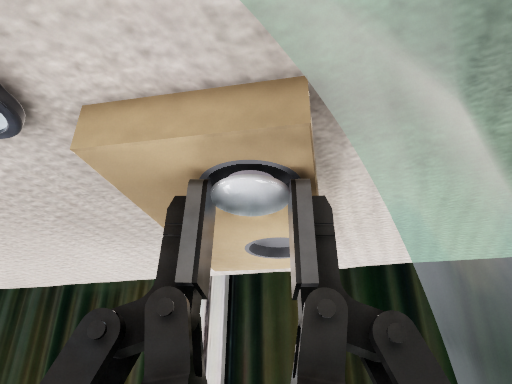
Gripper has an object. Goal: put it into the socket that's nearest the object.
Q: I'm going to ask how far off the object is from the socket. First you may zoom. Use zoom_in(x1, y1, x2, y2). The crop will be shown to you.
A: zoom_in(190, 110, 350, 270)
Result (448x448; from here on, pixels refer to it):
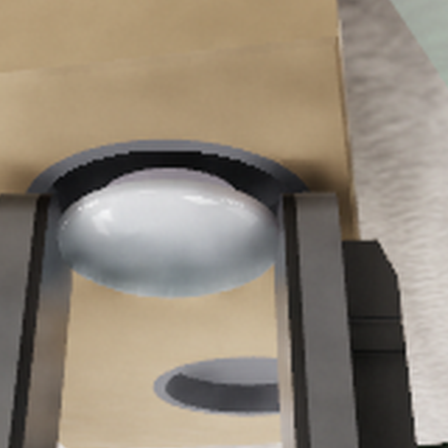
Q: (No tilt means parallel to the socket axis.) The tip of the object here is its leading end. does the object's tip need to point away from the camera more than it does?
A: no
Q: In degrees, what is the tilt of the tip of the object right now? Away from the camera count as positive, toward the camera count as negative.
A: +2°
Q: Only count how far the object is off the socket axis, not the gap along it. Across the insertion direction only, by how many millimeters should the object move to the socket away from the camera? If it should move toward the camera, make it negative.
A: +3 mm
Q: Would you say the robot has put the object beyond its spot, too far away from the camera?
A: No
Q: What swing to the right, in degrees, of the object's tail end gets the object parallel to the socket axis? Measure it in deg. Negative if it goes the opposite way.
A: 0
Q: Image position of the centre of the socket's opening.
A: x=169, y=215
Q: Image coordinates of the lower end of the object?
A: x=170, y=206
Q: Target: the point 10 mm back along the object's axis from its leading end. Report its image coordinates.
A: x=169, y=274
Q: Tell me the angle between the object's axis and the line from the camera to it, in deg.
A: 60°
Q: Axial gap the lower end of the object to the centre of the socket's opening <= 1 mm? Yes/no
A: yes
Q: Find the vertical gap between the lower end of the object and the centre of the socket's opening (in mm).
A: 0 mm
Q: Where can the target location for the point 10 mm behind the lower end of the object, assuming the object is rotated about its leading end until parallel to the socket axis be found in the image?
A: x=168, y=275
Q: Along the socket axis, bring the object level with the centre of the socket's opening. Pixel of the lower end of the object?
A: x=170, y=203
